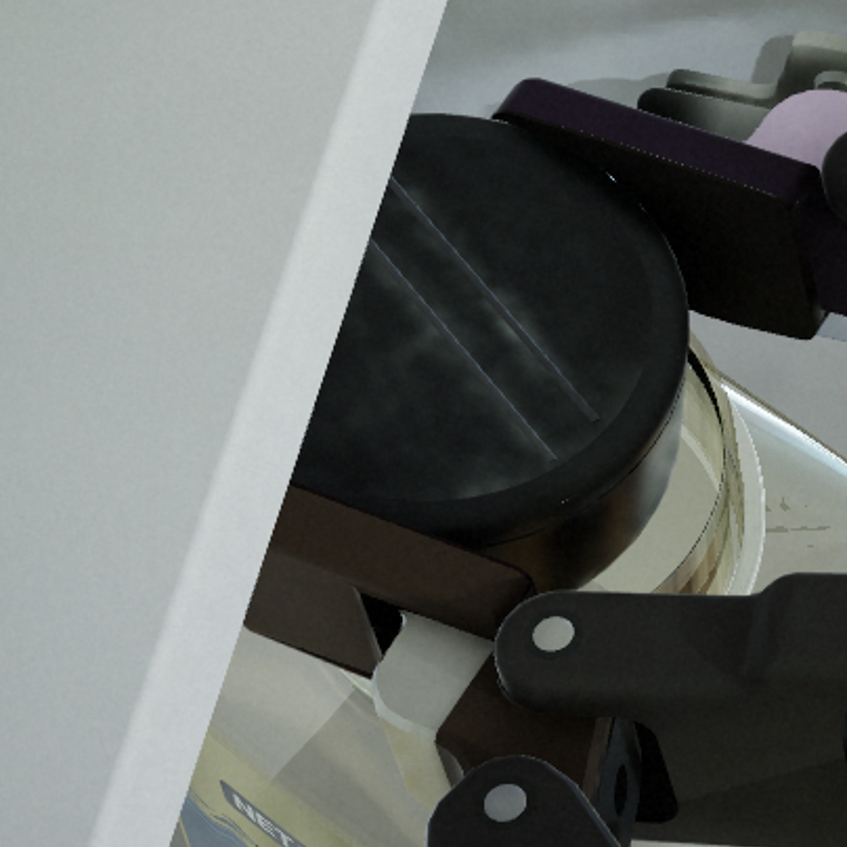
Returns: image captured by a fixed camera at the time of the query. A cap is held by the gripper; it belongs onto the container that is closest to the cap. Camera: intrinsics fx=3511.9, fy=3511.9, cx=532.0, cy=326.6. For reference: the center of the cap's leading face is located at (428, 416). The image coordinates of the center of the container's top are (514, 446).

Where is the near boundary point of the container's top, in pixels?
(538, 651)
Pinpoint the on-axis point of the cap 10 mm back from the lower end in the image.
(427, 363)
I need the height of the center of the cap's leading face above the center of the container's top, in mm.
6
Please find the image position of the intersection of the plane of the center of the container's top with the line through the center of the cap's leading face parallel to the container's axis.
(431, 441)
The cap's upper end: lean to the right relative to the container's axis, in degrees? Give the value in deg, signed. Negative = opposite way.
+4
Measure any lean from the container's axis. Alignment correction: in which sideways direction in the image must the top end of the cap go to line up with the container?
Left
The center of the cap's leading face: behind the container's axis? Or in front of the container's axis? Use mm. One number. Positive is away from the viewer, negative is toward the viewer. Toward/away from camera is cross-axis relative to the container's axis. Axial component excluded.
+2
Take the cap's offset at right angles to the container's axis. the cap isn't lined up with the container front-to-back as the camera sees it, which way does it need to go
forward, toward the camera
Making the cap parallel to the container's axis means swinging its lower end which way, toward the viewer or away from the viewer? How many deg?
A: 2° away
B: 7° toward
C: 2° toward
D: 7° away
D
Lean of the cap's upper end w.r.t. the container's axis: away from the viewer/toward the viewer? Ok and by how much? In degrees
7° away
